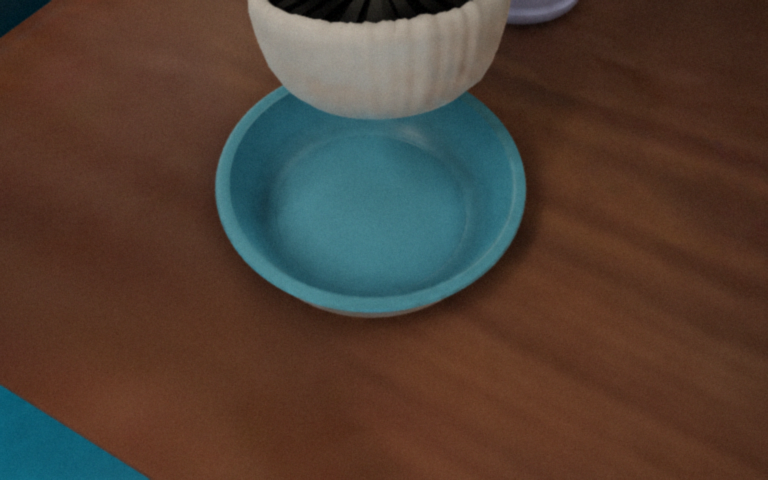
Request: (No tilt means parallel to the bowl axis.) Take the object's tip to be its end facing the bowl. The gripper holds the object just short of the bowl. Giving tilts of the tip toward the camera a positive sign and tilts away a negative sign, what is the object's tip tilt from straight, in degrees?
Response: +16°
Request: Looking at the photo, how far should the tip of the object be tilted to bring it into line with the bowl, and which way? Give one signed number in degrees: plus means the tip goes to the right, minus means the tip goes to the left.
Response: -5°
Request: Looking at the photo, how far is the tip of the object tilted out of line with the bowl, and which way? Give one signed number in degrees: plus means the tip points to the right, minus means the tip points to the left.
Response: 5°
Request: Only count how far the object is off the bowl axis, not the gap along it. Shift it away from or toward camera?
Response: Toward
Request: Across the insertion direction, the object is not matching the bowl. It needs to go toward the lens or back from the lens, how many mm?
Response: Toward the lens, 2 mm.
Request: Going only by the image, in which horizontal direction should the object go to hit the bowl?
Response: Leftward
